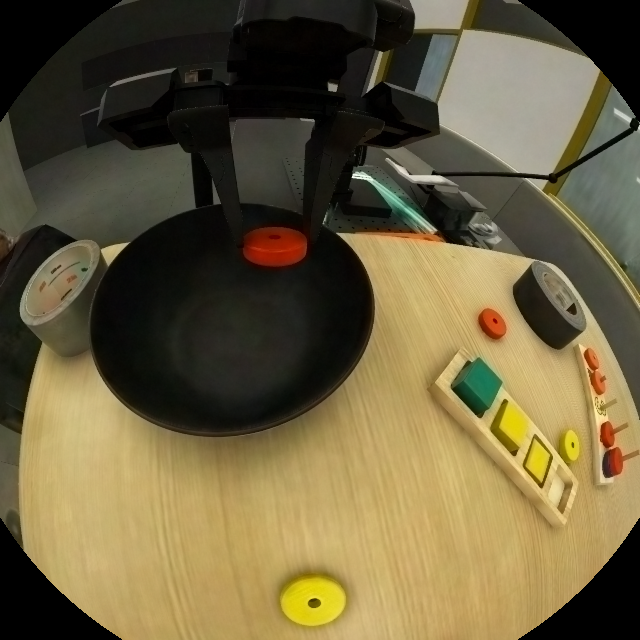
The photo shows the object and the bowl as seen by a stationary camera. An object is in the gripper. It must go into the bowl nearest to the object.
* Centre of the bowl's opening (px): (224, 275)
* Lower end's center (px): (274, 252)
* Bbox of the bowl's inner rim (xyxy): [90, 203, 370, 429]
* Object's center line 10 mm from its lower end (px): (275, 237)
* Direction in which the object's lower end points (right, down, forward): [-0.10, 0.77, 0.64]
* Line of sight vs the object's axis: 65°
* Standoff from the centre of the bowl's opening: 5 mm
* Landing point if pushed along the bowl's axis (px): (274, 258)
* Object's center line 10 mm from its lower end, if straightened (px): (275, 239)

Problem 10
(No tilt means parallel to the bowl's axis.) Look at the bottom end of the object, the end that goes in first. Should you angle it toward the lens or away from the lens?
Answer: away

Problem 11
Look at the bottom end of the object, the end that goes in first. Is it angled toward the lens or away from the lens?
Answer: toward

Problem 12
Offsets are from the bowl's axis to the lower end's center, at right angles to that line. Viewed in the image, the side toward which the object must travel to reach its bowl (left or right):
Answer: Left

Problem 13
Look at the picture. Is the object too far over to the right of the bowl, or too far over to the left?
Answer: right

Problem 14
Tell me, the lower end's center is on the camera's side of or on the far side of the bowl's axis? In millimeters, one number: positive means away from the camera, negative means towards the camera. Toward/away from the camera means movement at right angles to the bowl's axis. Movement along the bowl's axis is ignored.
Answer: 13
